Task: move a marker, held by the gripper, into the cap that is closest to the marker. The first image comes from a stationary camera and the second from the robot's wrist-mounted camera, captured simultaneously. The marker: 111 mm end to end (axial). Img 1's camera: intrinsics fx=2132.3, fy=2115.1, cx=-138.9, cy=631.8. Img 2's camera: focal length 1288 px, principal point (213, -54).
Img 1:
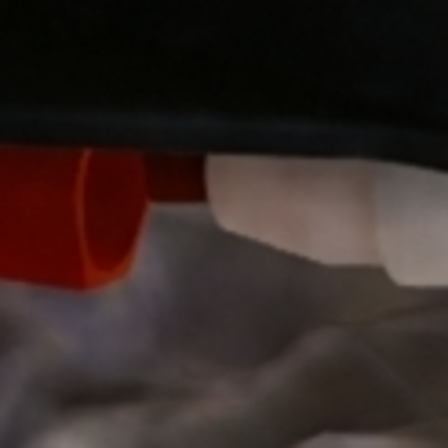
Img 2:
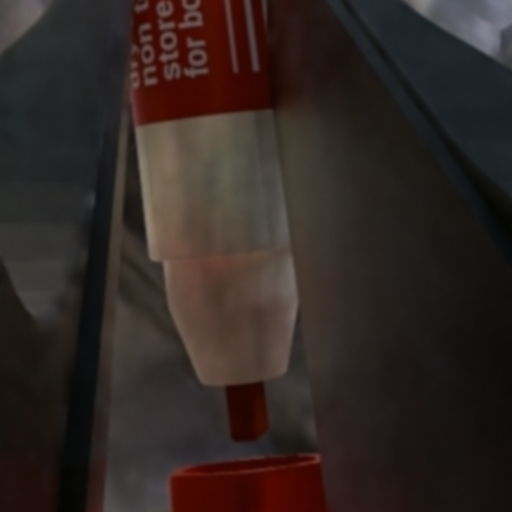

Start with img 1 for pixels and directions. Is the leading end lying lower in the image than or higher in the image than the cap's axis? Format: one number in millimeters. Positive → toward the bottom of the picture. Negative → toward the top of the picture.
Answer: -1.0
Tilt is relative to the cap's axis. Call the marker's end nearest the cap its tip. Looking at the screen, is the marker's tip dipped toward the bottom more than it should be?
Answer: Yes
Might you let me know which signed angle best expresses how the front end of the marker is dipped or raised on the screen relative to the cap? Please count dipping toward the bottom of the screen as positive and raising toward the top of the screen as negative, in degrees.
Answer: +6°
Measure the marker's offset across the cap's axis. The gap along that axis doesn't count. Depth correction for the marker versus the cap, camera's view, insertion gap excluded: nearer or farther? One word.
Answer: farther
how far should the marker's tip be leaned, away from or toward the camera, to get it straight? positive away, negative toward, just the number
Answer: -4°
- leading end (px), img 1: (149, 167)
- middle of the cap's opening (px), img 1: (118, 177)
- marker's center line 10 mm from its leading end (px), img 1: (280, 165)
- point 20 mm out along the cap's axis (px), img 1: (384, 206)
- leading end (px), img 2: (250, 437)
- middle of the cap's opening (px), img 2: (250, 465)
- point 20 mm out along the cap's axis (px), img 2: (231, 268)
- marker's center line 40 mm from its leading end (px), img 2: (204, 54)
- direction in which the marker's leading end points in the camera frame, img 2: [0.12, 0.98, -0.17]
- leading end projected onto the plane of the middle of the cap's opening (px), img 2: (253, 466)
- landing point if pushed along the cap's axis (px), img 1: (114, 163)
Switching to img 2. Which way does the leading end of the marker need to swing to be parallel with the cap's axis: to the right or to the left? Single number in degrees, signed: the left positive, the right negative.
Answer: 1
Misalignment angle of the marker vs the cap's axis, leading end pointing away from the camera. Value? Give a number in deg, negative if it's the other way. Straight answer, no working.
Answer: 7
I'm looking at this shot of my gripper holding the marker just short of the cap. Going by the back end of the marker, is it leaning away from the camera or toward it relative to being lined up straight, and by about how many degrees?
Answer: Toward the camera, 7°
